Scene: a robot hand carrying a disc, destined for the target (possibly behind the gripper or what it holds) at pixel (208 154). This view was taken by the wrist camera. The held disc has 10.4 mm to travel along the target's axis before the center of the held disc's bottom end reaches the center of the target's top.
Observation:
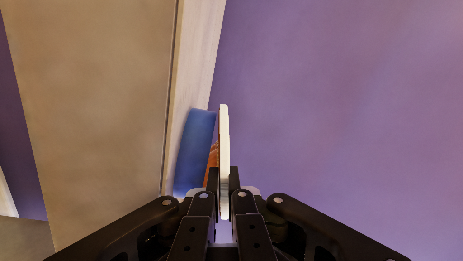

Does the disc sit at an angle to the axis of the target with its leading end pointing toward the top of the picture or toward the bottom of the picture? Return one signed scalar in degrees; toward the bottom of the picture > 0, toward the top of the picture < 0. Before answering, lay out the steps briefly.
Leading end at (219, 159)
10 mm back along its center line: (229, 159)
If it were straight, that would be at (229, 161)
The difference has a component of 2.0 px toward the top of the picture
At about 1.06 px/mm, that's 2.0 / 1.06 = 1.9 mm
Its tail end leans asin(1.9 / 10) = 11° that way, so its leading end points toward the bottom of the picture
Answer: 11
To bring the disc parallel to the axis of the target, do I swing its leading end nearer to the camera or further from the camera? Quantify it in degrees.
5° nearer
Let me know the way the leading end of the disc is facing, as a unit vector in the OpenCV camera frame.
[-1.00, 0.01, -0.05]
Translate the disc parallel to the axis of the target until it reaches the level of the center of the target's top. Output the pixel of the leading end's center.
(208, 157)
